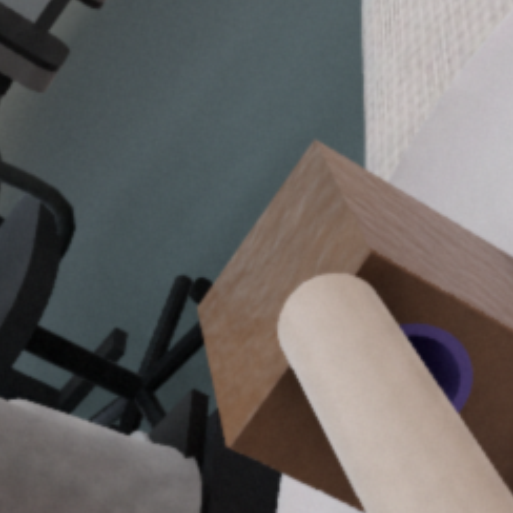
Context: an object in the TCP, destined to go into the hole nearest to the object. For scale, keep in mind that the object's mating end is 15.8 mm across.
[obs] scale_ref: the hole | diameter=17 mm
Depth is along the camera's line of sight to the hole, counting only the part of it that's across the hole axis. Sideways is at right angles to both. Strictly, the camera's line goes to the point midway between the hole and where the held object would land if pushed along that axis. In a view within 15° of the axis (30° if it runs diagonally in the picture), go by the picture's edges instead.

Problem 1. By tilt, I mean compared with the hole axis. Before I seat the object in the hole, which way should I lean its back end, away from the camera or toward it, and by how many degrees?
Toward the camera, by 4.0 degrees.
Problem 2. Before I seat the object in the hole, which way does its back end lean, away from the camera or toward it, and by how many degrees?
Away from the camera, by 4.0 degrees.
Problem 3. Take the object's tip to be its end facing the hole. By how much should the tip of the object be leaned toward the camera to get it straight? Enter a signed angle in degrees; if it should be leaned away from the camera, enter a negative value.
-4.0°
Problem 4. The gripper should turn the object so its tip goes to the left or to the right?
So the tip goes to the right.
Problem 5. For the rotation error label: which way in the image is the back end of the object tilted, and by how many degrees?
Right, 4.9°
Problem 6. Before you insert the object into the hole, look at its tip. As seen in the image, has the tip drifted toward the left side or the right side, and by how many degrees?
The left side, 4.9 degrees
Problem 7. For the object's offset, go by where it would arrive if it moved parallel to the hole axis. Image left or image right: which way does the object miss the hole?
Image left
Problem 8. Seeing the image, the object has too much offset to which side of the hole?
The left
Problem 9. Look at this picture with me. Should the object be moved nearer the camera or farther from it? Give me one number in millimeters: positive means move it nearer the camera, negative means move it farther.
-18.6 mm
